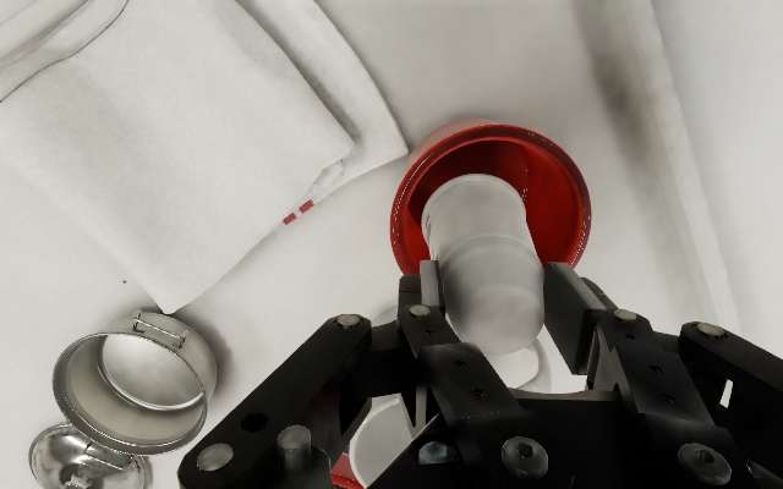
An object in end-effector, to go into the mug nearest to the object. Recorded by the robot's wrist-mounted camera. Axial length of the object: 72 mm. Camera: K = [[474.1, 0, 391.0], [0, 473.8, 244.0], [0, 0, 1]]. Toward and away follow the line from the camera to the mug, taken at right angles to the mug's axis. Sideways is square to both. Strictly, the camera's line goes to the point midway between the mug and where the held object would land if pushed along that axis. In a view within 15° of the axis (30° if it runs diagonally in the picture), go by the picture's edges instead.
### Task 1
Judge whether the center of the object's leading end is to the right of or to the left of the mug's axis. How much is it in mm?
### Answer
left, 5.0 mm
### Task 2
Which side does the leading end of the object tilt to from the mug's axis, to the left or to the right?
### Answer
right
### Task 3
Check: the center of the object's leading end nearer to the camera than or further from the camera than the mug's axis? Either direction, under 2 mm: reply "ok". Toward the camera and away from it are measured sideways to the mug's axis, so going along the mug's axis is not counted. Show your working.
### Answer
Leading end at [472, 221], mug at [489, 228]
Gap along the axis ≈ 4.5 mm
Pushed straight in, it lands at [471, 217]
Its miss has a component of 16.9 px nearer to the camera
Scale that way ≈ 2.05 px/mm
Offset = 16.9 / 2.05 = 8.2 mm
Answer: nearer
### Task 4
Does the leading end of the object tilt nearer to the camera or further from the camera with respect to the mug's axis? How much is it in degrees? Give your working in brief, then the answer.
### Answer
If it were straight, the object would be seen about 21° from end-on
It's seen about 29° from end-on
Its tail end leans 29 - 21 = 8° further from the camera, so its leading end points nearer to the camera
Answer: nearer, 8°
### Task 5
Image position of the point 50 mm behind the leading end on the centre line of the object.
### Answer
[490, 287]
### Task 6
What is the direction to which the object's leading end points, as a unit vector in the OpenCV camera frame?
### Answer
[0.03, -0.51, 0.86]
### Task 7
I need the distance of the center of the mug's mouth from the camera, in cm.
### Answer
22.1 cm
